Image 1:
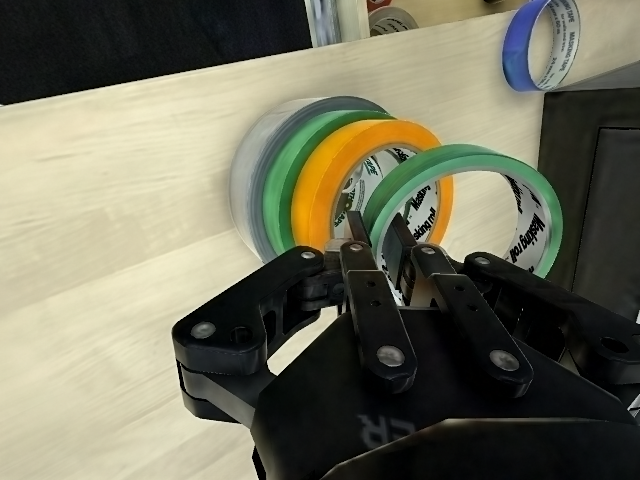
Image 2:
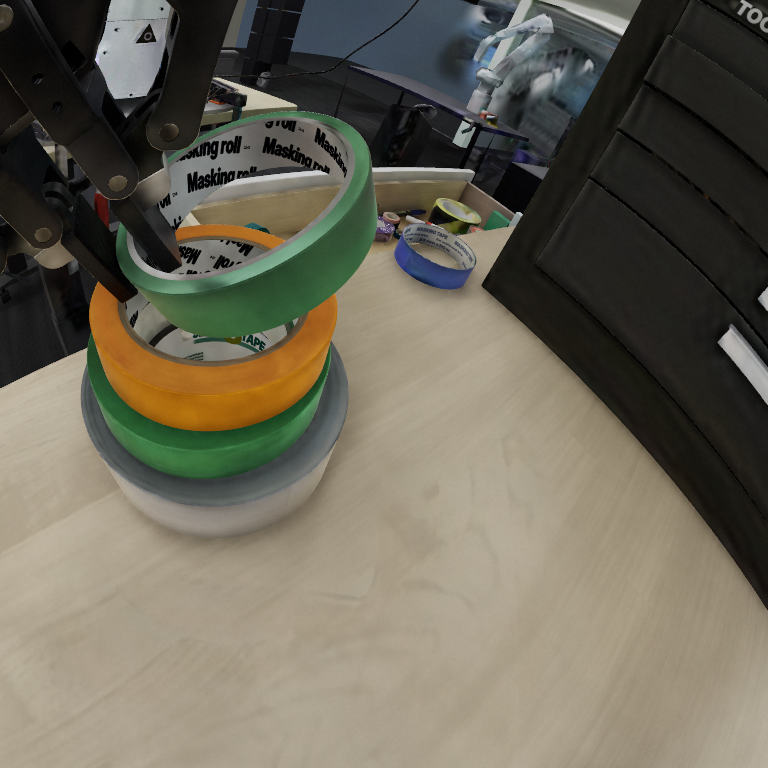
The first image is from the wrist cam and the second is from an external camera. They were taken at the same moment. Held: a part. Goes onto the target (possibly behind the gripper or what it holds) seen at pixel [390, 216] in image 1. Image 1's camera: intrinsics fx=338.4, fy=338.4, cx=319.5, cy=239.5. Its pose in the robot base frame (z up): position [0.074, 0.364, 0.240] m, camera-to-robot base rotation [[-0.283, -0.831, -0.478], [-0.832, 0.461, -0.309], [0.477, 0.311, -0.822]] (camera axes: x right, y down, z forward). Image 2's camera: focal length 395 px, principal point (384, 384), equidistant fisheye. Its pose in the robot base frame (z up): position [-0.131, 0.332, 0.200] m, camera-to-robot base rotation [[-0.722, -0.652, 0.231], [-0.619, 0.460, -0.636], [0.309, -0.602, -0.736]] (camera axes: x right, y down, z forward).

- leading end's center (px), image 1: (444, 230)
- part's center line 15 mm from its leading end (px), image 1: (455, 242)
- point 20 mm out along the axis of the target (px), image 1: (414, 225)
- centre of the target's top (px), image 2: (214, 289)
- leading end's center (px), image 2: (255, 230)
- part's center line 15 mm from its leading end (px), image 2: (241, 202)
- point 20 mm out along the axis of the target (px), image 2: (215, 248)
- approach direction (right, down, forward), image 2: [-0.31, 0.60, 0.74]
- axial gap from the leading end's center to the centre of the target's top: 28 mm
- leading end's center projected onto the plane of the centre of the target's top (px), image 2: (248, 288)
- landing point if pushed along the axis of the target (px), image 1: (408, 217)
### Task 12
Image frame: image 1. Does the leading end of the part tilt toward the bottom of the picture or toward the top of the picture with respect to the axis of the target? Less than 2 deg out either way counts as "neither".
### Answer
up
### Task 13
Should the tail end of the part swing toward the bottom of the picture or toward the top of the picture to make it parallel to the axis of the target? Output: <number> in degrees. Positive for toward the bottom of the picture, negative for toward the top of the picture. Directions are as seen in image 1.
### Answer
-15
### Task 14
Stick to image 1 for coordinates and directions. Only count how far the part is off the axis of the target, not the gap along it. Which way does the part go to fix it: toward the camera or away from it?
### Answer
Toward the camera, 14 mm.
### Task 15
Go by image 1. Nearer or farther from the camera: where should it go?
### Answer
nearer
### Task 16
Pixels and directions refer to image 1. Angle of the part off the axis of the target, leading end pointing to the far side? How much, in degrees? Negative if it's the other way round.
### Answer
24
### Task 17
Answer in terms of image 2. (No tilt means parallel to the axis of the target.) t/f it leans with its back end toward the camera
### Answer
true
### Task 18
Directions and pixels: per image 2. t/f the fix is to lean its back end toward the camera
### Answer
false
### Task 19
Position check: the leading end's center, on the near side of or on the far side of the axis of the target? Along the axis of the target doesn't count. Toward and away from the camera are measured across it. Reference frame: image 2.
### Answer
far side
